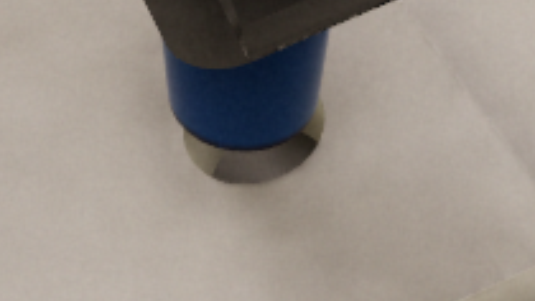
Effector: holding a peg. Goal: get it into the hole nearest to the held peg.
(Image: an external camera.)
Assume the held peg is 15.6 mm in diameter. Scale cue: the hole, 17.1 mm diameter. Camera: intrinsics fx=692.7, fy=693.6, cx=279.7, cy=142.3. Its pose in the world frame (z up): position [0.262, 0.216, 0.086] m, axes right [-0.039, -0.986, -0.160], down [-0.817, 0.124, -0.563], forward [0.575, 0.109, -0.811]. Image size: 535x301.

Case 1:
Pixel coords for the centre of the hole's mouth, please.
[253, 122]
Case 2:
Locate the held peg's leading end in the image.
[243, 93]
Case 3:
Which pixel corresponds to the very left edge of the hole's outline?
[184, 144]
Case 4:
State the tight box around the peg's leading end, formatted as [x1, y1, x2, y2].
[168, 39, 318, 154]
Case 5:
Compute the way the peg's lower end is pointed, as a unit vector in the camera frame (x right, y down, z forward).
[-0.06, 0.59, 0.80]
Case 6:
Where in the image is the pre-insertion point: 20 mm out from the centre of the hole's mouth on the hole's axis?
[213, 1]
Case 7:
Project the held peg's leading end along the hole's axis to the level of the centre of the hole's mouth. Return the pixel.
[262, 152]
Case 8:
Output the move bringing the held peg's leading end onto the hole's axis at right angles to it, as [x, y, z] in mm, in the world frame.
[4.5, 1.1, 0.0]
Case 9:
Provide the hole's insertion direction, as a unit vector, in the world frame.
[0.00, 0.00, -1.00]
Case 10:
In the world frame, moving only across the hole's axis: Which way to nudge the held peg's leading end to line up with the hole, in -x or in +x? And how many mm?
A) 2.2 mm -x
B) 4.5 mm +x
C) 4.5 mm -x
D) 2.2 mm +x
B
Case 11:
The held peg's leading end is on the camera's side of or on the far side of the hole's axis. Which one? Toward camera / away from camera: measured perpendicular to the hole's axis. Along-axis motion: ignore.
Camera's side
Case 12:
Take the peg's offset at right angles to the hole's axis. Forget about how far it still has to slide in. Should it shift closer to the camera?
No
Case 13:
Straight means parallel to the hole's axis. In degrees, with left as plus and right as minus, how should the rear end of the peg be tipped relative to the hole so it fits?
+13°
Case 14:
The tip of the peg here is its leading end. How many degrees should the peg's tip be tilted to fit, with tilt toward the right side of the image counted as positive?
13°
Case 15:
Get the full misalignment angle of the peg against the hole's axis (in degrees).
13°
